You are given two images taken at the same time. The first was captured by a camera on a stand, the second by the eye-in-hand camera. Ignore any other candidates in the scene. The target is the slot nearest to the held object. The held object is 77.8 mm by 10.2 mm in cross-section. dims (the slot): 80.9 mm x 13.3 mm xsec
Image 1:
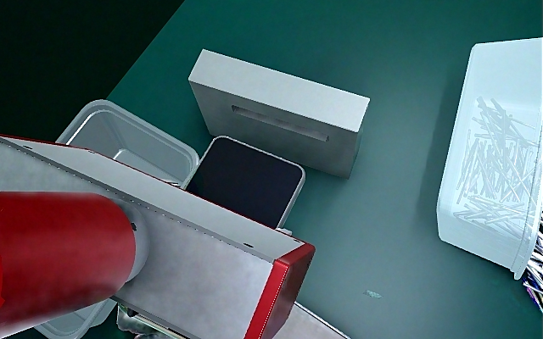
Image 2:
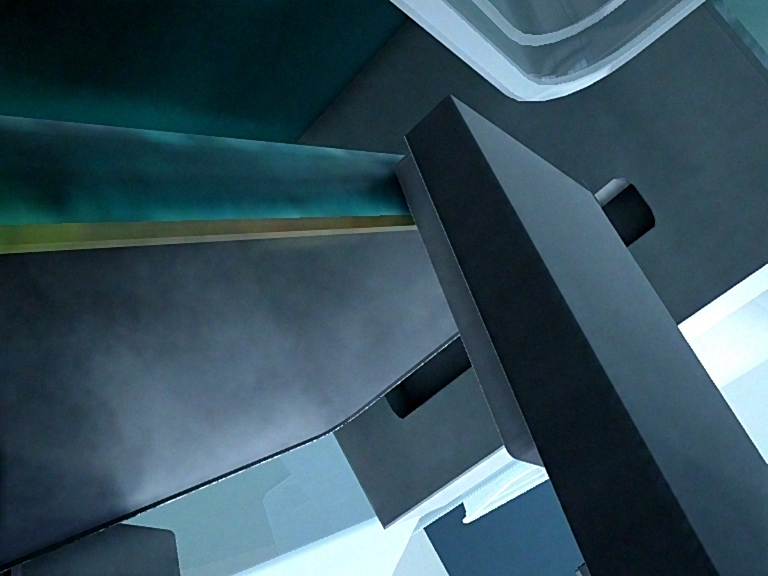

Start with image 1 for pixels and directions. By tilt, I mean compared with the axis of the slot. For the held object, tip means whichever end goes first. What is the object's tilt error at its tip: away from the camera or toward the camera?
The tip is off by 6° away from the camera.

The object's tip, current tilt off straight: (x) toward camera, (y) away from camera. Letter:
y

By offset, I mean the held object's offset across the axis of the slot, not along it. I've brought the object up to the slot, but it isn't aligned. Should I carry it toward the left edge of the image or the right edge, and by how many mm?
The right edge, 4 mm

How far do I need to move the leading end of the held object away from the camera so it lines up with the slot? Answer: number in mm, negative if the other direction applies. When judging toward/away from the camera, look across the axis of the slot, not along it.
1

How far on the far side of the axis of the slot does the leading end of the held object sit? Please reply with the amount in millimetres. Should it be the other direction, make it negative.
-1

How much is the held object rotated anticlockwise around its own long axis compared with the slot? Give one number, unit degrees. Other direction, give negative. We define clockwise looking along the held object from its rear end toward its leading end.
0
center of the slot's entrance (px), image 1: (279,123)
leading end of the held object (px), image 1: (262,152)
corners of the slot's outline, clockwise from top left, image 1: (230,104), (329,135), (328,142), (233,112)
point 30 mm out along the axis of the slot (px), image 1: (265,156)
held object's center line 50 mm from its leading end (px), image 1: (232,206)
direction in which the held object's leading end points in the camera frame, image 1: [0.43, -0.80, 0.42]
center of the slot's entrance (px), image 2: (501,307)
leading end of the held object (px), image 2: (450,313)
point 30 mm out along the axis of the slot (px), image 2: (428,313)
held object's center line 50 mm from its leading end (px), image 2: (312,348)
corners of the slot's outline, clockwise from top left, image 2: (373,376), (623,171), (660,221), (399,422)
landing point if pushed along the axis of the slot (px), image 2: (516,307)
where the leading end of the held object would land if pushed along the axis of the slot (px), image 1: (275,121)
